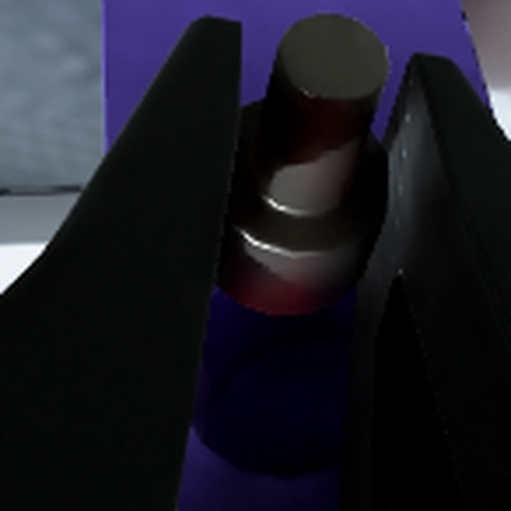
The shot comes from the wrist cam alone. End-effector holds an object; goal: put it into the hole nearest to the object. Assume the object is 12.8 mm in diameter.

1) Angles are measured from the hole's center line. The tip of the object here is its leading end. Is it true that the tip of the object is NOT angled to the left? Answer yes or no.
no
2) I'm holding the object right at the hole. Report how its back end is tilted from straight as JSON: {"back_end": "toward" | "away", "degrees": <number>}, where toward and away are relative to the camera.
{"back_end": "toward", "degrees": 5}
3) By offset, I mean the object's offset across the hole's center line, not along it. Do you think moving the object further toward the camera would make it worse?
No
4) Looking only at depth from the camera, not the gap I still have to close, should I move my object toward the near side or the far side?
Toward the near side.
